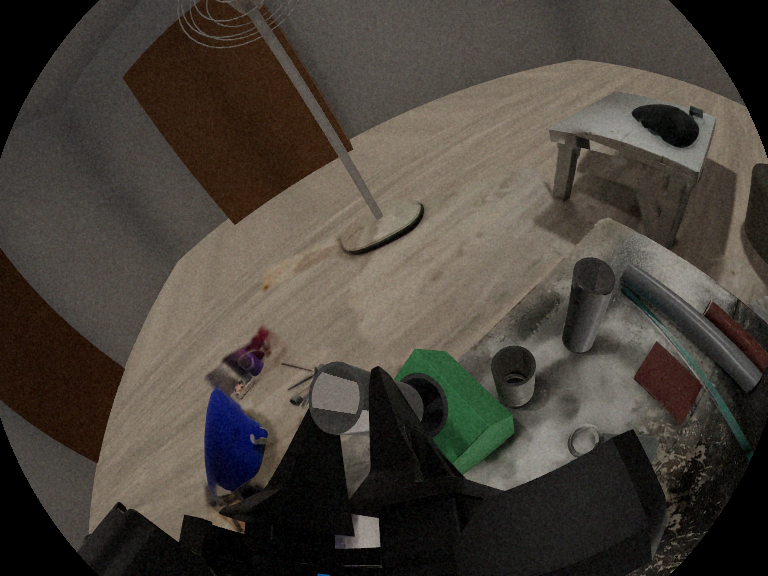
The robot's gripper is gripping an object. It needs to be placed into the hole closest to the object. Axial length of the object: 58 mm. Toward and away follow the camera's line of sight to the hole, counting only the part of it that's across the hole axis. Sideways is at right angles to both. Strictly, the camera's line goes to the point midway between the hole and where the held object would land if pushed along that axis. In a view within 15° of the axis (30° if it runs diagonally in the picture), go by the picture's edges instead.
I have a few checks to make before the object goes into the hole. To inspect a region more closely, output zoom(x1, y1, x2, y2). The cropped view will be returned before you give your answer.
zoom(290, 310, 490, 510)
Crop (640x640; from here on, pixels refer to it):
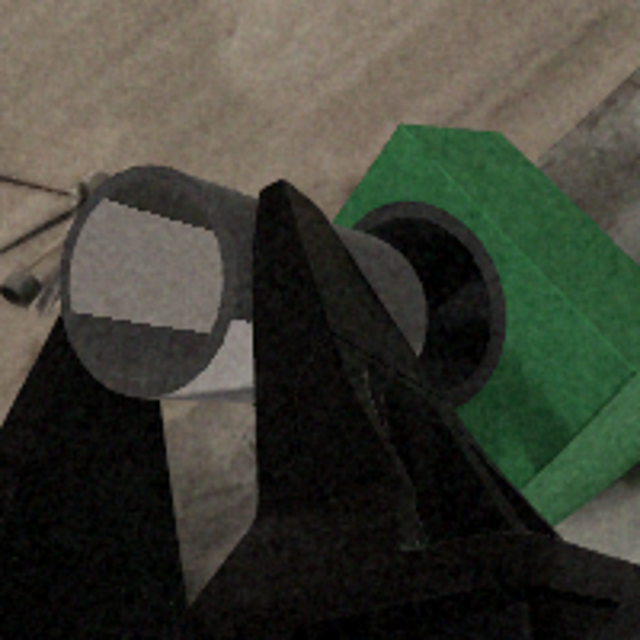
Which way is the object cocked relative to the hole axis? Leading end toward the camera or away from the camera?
away
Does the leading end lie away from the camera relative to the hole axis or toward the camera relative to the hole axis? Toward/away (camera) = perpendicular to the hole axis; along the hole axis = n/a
away
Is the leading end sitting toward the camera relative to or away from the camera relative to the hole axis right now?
away
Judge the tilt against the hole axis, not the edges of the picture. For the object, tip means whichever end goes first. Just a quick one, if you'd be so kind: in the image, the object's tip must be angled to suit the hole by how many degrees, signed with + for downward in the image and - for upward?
-8.3°
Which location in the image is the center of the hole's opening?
(410, 308)
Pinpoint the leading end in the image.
(346, 317)
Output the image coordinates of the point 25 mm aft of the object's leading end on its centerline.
(272, 305)
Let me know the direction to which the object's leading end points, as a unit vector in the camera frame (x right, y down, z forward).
[0.54, 0.43, 0.73]
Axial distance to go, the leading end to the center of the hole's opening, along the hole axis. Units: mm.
17.2 mm
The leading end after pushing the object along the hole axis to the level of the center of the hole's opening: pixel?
(402, 309)
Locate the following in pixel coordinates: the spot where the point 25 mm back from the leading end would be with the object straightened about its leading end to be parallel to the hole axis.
(248, 328)
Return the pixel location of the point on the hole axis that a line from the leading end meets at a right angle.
(354, 316)
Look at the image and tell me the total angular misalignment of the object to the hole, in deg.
15.5
